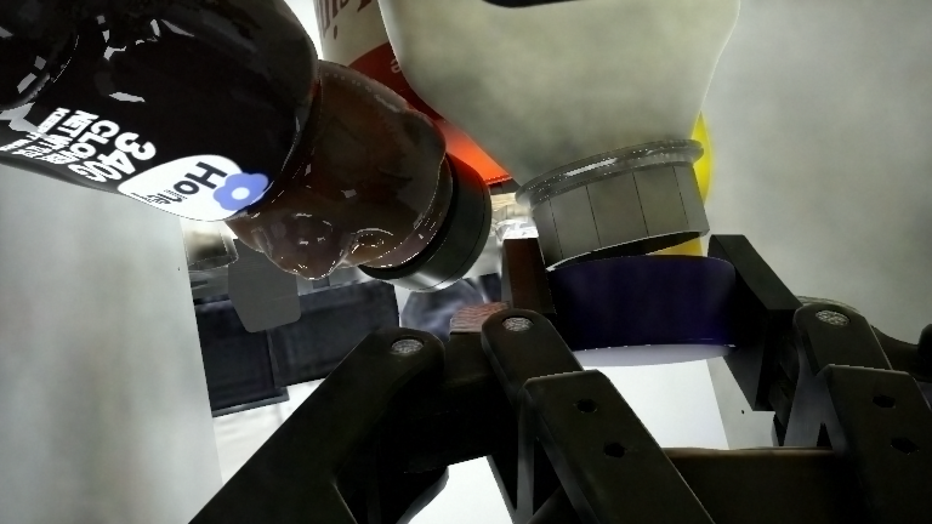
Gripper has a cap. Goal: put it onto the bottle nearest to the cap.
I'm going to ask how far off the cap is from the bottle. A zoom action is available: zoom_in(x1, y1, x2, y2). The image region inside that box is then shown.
zoom_in(490, 170, 790, 470)
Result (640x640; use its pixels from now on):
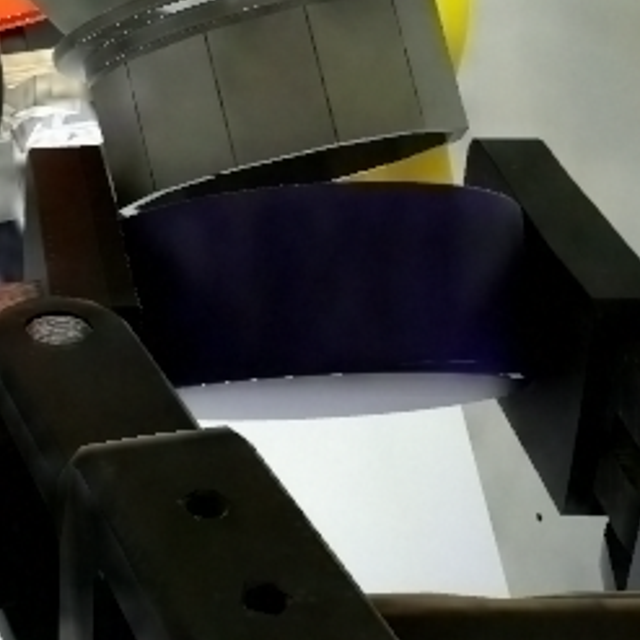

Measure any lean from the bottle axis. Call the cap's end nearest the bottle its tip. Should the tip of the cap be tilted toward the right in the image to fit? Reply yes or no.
no

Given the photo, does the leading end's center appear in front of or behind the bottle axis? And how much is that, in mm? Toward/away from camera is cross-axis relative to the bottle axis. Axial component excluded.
Hard to tell from this view: somewhere between 7 mm in front and 5 mm behind. A closer look or another angle would help.

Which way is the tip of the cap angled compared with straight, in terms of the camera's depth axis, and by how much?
Away from the camera, 8°

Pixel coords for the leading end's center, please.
(301,227)

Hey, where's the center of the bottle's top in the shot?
(290,175)

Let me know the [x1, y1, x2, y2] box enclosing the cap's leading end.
[94, 175, 520, 267]

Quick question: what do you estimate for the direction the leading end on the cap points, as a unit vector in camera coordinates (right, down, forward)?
[-0.02, -0.97, 0.24]

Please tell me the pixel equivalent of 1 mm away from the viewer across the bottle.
1.0

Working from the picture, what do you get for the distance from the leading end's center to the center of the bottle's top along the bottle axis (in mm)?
5

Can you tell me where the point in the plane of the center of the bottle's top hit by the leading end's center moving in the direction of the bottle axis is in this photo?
(288,173)

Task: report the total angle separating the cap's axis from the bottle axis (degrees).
12
